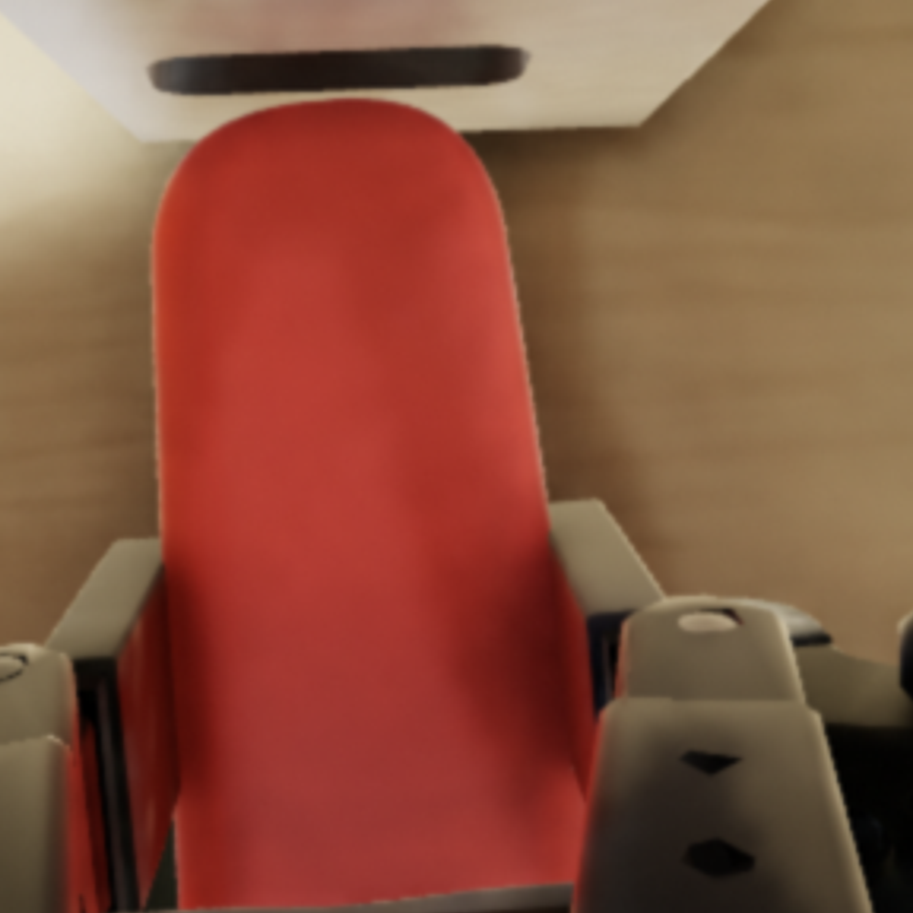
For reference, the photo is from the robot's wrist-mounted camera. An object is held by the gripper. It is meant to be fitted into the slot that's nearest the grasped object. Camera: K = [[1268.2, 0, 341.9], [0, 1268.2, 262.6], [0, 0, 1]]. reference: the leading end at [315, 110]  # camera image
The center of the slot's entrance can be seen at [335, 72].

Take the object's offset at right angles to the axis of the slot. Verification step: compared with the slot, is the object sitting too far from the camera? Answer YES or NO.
YES

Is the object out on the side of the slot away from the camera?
Yes

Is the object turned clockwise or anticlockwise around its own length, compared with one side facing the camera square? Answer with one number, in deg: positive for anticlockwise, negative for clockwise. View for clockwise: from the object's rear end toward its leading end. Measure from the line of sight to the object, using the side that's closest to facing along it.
3

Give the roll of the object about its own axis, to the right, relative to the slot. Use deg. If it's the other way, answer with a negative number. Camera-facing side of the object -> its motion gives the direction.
-1

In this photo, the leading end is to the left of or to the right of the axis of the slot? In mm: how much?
2.2 mm left

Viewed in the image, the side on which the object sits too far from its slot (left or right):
Left

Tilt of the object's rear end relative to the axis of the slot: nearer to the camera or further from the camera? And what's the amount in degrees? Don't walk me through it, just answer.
0°
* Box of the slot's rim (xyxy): [146, 46, 530, 95]
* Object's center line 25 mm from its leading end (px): [337, 345]
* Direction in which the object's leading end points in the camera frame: [-0.10, -0.99, 0.08]
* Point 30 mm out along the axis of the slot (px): [343, 360]
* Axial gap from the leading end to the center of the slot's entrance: 3.5 mm
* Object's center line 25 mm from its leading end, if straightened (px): [321, 346]
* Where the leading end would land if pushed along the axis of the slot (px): [314, 78]
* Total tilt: 4°
